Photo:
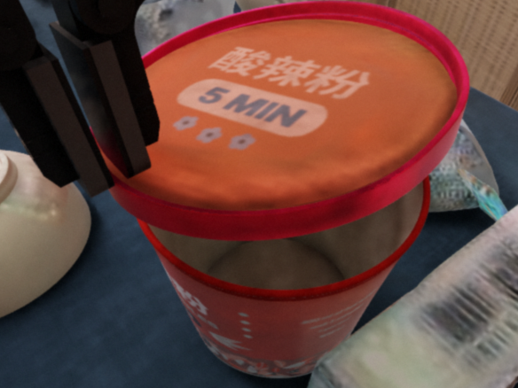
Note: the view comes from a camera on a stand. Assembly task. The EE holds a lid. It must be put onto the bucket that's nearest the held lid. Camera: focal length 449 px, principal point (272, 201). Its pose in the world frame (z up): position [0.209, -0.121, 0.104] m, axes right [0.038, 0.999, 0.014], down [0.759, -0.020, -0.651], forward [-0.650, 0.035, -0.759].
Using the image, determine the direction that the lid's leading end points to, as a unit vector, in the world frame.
[0.12, 0.12, -0.99]
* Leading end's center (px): (274, 113)
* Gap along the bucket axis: 22.2 mm
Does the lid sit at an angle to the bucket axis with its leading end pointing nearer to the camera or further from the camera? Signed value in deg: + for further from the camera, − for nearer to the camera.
-6
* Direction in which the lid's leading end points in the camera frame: [0.12, 0.73, 0.68]
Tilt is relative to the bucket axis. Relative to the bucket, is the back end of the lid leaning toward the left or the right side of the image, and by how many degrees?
Toward the left side, 8 degrees
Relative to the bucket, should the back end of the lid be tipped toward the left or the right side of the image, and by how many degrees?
Toward the right side, 8 degrees
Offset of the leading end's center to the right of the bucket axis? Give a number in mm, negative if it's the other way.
-3.0
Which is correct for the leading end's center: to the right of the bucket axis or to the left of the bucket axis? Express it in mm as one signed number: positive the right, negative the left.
-3.0
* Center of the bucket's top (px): (281, 167)
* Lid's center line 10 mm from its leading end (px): (270, 88)
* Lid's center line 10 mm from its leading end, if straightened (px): (274, 89)
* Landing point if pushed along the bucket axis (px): (273, 159)
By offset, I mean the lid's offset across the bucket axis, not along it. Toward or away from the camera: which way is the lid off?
Away from the camera
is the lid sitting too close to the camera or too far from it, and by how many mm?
too far from the camera, 3.9 mm
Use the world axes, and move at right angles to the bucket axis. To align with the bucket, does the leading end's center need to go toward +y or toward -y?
+y
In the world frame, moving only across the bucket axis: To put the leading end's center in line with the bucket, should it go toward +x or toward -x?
+x
